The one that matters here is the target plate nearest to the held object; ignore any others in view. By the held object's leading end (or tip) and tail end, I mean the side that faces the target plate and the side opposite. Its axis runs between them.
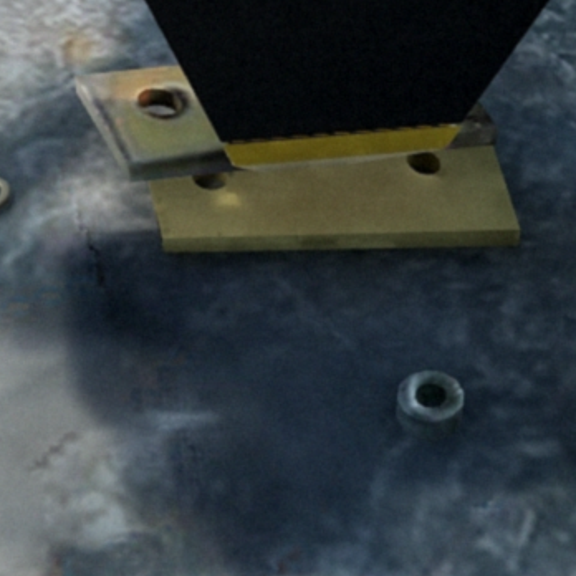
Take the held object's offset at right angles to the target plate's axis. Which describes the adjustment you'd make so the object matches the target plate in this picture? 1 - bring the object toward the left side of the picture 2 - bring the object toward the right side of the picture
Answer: 2
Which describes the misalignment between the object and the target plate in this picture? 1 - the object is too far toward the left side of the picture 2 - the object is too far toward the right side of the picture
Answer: 1
